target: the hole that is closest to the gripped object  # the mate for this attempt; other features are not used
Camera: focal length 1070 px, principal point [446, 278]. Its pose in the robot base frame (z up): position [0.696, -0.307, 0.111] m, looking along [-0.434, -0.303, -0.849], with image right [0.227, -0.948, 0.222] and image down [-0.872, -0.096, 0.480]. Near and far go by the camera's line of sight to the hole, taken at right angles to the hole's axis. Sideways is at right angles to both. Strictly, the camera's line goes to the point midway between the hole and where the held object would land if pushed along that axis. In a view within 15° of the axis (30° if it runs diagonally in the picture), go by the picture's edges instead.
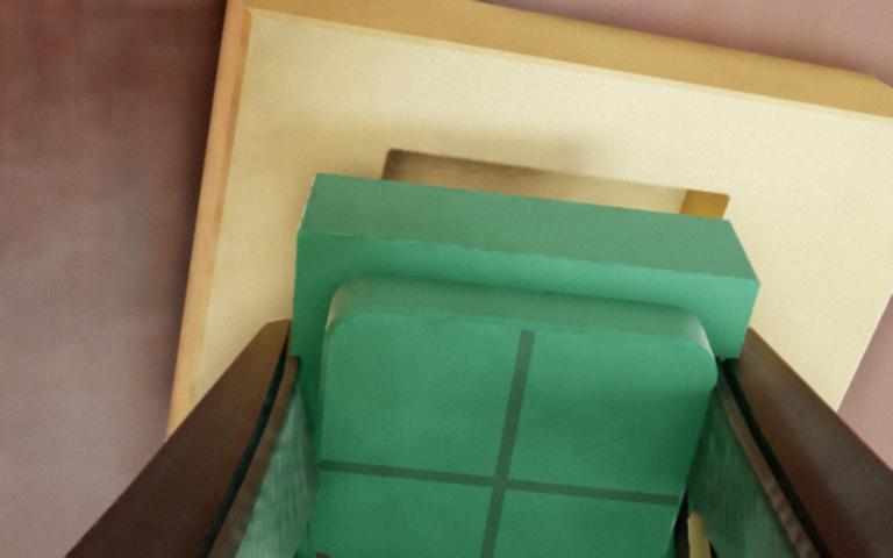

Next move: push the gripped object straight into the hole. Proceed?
Not yet. Swing the gripped object's tail end 13° right and 6° away from the camera, pivoting on its leading end. Twist it 7° clockwise, as seen from its tail end. Move the gripped object 4 mm right and 13 mm away from the camera. Then push it straight in.

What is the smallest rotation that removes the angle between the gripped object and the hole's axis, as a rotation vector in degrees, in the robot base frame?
[13, 3, 0]

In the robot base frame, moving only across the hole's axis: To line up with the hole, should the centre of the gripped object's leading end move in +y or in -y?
-y

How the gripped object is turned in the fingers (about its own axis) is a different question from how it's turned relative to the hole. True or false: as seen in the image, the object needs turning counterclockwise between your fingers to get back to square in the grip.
True

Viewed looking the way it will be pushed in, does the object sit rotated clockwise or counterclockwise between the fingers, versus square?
clockwise

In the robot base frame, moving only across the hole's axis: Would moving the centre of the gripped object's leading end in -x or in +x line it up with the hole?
-x

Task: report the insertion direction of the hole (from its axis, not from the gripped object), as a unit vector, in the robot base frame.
[0.00, 0.00, -1.00]

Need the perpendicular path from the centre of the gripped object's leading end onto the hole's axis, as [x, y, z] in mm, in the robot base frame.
[-8.5, -11.0, 0.0]

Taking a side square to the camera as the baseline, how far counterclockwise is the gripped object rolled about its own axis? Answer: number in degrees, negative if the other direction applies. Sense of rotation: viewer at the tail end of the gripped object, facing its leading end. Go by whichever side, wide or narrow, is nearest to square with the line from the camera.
-10
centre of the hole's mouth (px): [520, 331]
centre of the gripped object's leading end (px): [495, 369]
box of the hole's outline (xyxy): [318, 147, 731, 477]
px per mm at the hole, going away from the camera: 7.7
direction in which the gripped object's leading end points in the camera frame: [0.02, -0.49, 0.87]

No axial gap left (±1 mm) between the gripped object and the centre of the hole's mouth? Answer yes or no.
no
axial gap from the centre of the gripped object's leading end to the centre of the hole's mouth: 21 mm
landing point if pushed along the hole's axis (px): [438, 249]
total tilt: 14°
